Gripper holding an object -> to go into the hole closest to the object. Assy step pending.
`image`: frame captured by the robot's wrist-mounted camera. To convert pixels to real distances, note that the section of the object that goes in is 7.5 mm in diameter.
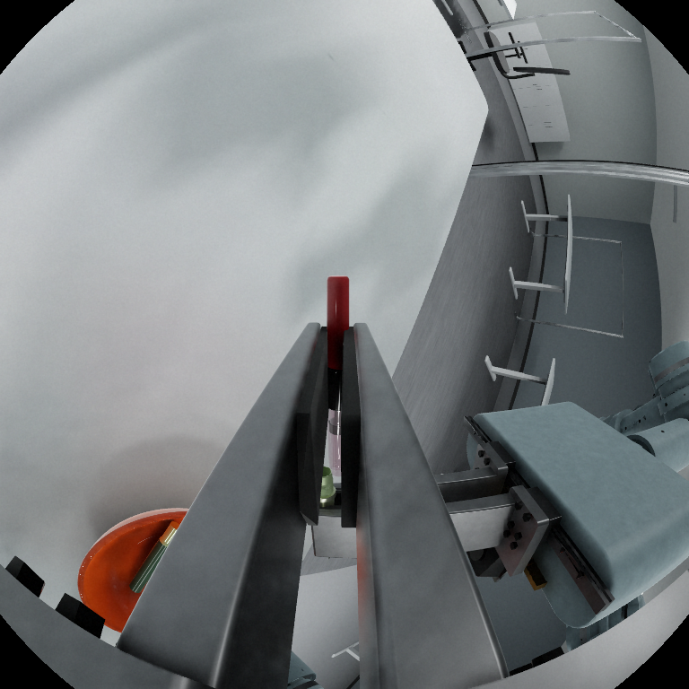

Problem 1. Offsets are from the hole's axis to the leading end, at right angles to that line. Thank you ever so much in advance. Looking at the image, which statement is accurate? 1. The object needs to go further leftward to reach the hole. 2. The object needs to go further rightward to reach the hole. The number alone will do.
1

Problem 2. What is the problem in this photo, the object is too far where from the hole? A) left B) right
B

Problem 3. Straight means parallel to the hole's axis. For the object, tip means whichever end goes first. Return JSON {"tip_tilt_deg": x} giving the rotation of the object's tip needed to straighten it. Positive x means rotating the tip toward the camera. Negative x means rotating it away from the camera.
{"tip_tilt_deg": 5.3}

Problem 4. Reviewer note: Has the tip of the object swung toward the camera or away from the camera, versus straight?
The tip has swung 5.3° away from the camera.

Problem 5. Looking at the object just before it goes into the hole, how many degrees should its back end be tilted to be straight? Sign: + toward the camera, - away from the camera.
-5.3°

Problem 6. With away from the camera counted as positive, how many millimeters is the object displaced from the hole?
-8 mm
